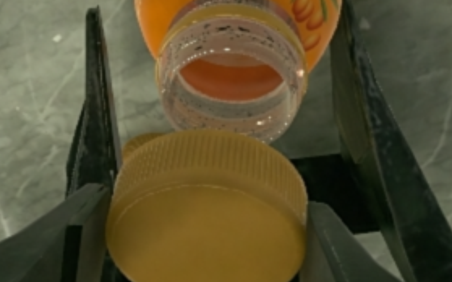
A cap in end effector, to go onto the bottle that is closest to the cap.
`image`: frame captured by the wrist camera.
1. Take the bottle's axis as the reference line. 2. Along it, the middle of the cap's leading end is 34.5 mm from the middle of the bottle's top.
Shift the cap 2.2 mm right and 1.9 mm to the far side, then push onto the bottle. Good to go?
Yes. It's already straight, so go ahead.
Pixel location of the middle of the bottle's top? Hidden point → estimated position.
[229, 103]
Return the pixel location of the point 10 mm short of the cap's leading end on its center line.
[206, 238]
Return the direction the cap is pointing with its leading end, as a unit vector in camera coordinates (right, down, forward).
[0.04, -0.59, 0.81]
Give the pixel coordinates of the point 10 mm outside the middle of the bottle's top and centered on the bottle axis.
[227, 130]
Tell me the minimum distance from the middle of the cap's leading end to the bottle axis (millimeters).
2.9
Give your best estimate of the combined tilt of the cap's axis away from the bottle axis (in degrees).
1
